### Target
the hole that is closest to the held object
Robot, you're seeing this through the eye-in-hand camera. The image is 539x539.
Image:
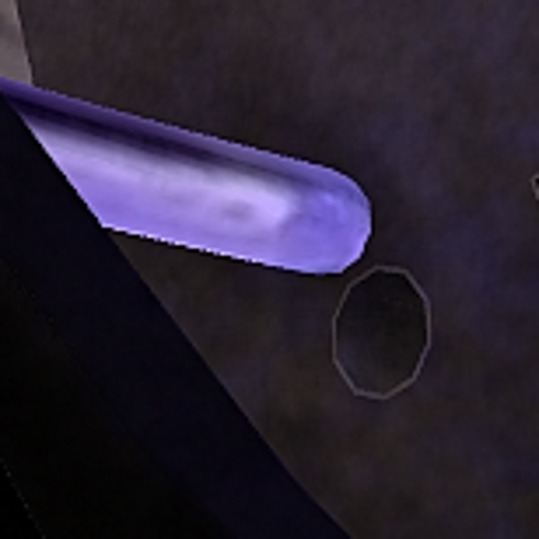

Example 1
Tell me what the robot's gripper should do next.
Tilt the held object's rear end 4° toward the viewer, pivoting on its leading end. Move the held object 5.7 mm toward the bottom of the picture and 0.6 mm away from the viewer. Then push it straight in.
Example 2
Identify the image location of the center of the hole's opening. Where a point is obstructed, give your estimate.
(380, 331)
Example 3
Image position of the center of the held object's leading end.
(346, 229)
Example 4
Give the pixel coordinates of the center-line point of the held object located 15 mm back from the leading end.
(165, 177)
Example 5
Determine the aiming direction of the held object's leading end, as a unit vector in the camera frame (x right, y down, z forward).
[0.81, 0.27, 0.51]
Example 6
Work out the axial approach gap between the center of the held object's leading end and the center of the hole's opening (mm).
6.1
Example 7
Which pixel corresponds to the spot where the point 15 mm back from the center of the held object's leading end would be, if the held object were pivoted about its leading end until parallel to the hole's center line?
(176, 176)
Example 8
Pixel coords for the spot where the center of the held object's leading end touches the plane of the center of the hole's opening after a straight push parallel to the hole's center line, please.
(409, 248)
